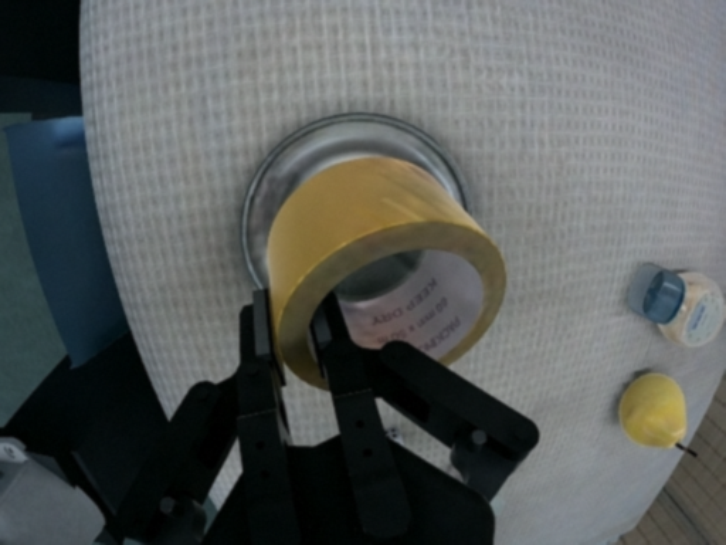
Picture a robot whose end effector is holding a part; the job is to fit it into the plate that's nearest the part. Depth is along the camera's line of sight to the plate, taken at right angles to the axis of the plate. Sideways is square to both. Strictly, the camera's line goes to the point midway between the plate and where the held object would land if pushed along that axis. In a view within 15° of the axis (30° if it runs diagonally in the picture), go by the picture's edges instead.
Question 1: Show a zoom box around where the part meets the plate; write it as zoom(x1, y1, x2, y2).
zoom(160, 10, 560, 410)
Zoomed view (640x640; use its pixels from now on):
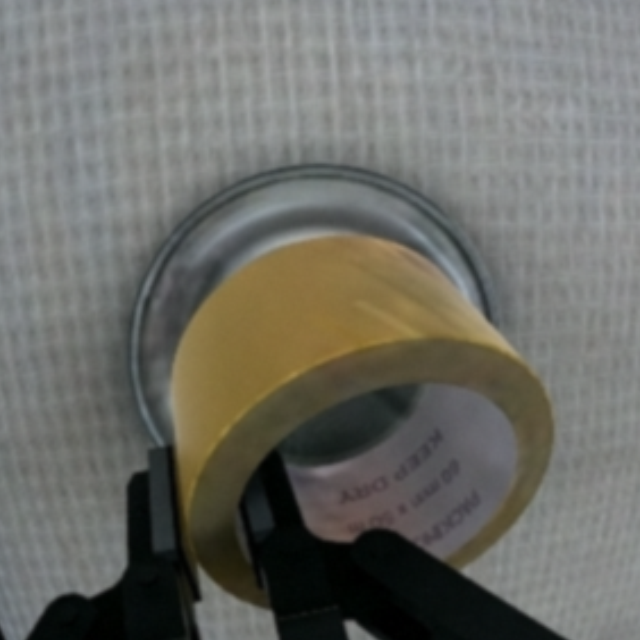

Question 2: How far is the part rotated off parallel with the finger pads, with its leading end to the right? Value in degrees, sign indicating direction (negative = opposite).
0

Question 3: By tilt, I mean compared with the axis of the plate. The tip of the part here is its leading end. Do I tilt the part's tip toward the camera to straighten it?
No.

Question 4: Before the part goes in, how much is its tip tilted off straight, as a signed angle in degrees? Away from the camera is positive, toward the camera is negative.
-21°

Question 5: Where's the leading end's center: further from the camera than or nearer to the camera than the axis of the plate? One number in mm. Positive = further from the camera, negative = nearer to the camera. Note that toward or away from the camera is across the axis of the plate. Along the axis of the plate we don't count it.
-1

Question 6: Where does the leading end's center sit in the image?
[327, 380]

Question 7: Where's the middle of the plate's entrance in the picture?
[321, 360]

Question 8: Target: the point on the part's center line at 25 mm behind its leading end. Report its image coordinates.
[350, 432]

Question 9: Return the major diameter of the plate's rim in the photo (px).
357

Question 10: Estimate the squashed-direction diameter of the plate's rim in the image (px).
342

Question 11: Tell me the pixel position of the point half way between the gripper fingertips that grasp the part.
[206, 481]

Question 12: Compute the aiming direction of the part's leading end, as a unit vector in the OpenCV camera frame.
[-0.26, -0.62, 0.74]

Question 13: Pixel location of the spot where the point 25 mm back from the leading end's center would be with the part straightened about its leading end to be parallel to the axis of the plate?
[338, 406]

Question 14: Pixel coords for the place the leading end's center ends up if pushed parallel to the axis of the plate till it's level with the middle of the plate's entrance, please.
[317, 358]
